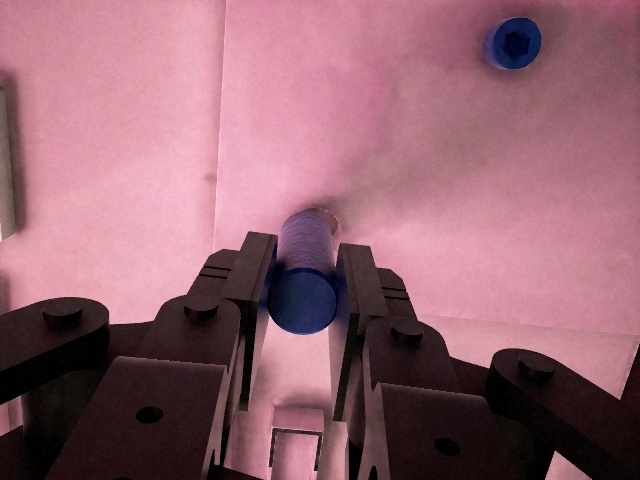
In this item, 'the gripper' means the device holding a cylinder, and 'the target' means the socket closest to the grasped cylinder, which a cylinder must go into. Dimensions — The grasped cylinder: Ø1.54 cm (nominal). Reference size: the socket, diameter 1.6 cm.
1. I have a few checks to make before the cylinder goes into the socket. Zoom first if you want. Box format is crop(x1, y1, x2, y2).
crop(230, 150, 410, 330)
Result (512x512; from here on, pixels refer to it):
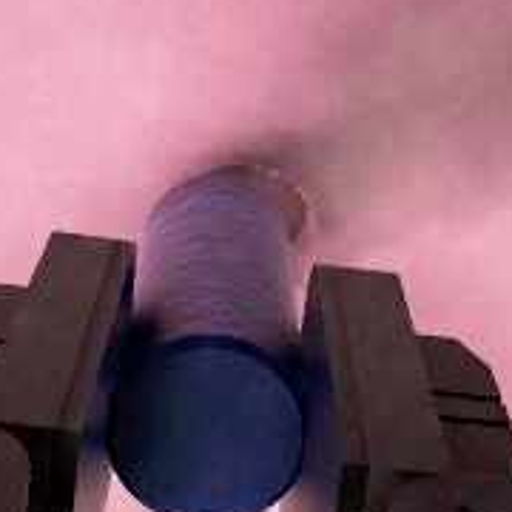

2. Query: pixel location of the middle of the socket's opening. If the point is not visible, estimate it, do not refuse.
[240, 238]

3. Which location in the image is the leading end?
[214, 245]

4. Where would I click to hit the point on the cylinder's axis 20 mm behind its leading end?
[212, 308]

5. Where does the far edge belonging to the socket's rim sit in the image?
[238, 309]

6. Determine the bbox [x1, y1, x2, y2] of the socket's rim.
[164, 166, 316, 309]

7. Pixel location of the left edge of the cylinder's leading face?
[140, 244]

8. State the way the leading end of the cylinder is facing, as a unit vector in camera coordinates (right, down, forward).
[-0.02, -0.29, 0.96]

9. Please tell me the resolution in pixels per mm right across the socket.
9.4

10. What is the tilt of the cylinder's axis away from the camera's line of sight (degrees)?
17°

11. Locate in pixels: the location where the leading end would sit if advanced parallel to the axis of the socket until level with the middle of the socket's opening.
[214, 234]

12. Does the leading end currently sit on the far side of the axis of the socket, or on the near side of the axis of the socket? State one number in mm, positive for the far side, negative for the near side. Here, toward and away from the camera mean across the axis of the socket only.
-0.4

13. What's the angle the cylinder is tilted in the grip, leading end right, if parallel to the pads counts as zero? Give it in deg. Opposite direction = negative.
-1

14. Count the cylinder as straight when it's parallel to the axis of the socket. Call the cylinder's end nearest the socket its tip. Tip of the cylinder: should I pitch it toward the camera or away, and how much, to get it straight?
Toward, 2°

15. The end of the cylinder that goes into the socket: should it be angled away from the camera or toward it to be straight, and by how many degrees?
Toward the camera, 2°
